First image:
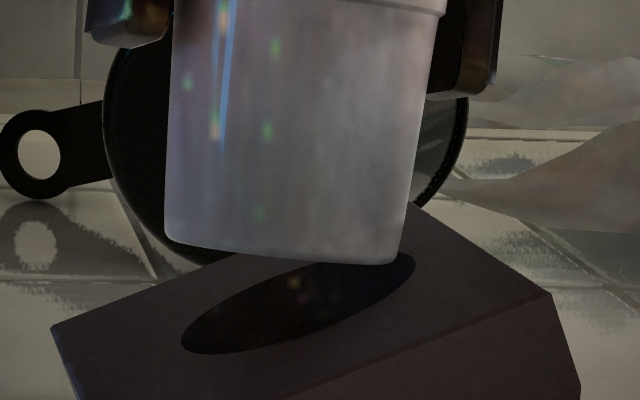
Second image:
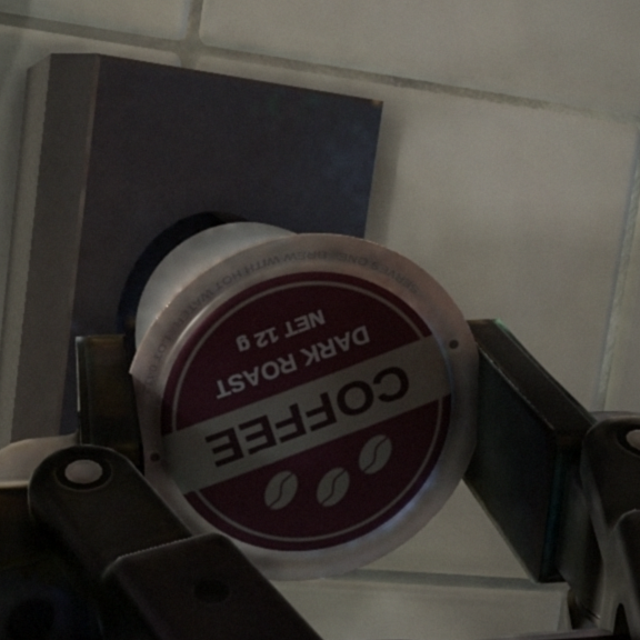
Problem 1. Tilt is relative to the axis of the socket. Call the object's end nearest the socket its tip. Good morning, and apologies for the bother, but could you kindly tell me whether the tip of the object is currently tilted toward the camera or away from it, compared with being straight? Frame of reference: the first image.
Toward
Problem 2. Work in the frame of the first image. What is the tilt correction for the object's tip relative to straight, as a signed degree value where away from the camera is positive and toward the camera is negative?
+10°
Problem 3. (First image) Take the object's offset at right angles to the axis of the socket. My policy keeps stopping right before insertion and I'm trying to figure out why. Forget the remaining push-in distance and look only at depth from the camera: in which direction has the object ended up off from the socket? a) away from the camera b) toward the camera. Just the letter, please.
b
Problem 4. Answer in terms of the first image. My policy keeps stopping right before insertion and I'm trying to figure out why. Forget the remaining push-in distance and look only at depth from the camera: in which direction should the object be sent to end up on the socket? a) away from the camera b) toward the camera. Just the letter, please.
a
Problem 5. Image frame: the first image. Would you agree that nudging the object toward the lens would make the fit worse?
Yes
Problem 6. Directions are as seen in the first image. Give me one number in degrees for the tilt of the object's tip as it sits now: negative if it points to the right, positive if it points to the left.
+26°
